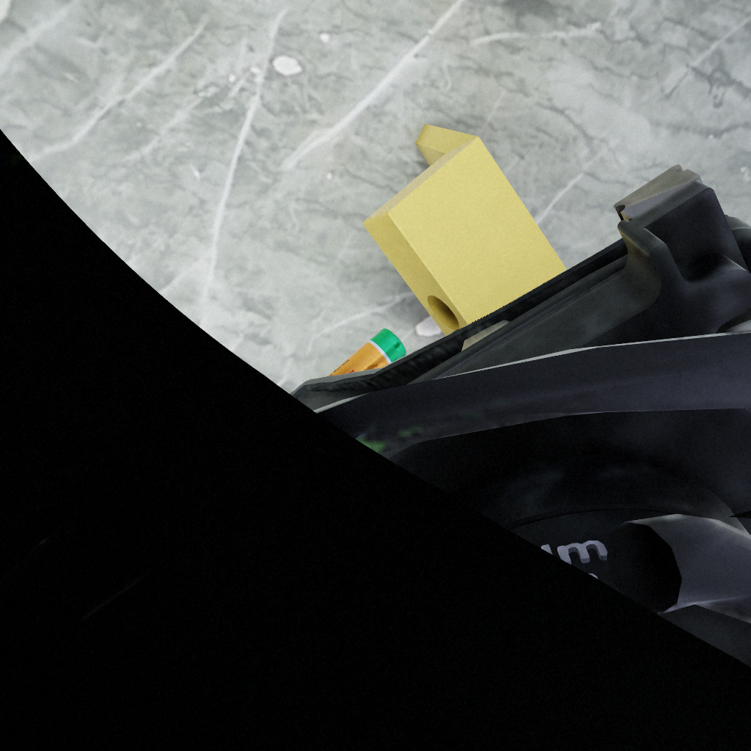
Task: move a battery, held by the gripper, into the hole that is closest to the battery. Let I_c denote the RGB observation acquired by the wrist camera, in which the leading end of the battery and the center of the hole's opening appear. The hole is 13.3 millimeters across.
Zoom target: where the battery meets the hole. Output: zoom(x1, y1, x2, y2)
zoom(320, 230, 490, 400)
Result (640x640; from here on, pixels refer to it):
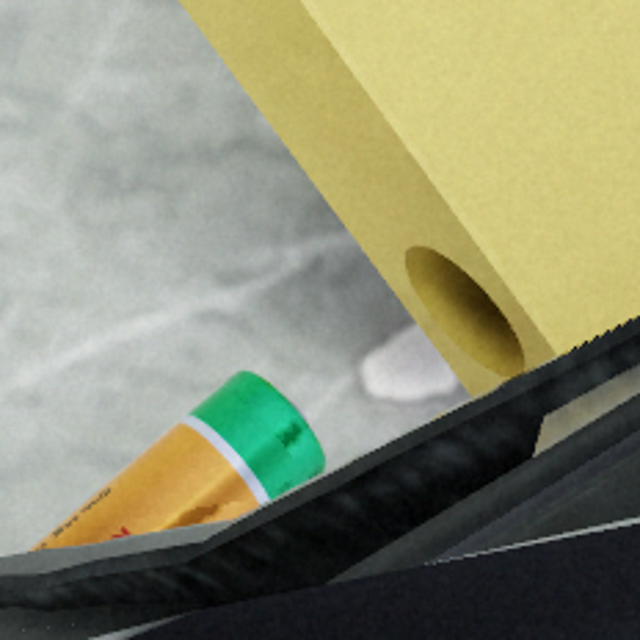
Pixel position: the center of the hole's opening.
x=464, y=312
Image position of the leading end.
x=295, y=409
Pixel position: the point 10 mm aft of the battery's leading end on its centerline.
x=197, y=494
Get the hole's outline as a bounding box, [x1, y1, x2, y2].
[404, 245, 525, 378]
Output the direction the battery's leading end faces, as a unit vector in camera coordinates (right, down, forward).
[0.74, -0.64, 0.20]
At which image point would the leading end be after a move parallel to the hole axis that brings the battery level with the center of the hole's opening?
x=447, y=273
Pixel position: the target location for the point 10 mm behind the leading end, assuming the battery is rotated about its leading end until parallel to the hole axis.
x=198, y=495
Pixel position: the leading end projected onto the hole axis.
x=314, y=447
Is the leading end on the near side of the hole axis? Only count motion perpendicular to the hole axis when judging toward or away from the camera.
Yes
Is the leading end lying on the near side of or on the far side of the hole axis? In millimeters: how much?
Near side, 3.1 mm
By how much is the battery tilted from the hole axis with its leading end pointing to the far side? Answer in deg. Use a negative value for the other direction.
0
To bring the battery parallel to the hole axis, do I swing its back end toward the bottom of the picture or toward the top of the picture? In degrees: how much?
Down, 1°
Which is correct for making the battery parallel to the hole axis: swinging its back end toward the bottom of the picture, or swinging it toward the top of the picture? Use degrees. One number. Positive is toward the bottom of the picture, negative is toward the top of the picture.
+1
